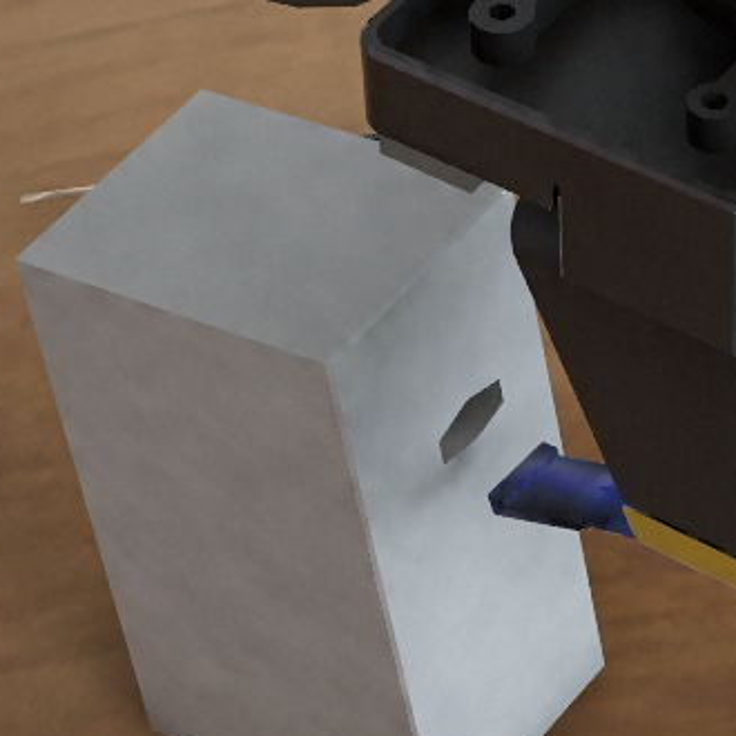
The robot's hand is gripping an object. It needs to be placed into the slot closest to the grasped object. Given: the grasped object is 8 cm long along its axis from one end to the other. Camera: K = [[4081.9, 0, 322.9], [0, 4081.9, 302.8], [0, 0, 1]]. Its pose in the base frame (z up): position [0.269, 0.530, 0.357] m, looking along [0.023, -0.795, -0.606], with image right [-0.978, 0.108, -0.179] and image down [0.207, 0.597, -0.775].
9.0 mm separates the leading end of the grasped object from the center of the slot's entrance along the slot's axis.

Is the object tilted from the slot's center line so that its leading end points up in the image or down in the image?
Down
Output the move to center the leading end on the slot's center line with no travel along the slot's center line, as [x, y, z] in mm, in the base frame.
[-2.7, -2.9, 2.6]
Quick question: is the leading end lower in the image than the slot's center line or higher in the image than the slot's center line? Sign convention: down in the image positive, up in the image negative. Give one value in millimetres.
+4.7
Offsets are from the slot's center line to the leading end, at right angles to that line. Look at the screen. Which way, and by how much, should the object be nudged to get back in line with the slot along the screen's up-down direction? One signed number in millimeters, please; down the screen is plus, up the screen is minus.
-4.7 mm
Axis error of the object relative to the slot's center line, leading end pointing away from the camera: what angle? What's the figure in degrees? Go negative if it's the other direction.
+7
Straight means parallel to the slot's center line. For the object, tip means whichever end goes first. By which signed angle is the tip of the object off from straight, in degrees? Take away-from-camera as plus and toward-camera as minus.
+7°
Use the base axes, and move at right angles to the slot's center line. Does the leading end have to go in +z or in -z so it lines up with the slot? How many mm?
+z, 2.6 mm
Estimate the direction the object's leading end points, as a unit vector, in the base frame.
[0.71, -0.69, -0.16]
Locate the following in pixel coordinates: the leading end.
[517, 477]
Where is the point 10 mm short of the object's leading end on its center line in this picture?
[583, 492]
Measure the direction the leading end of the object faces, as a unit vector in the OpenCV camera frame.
[-0.74, -0.14, 0.66]
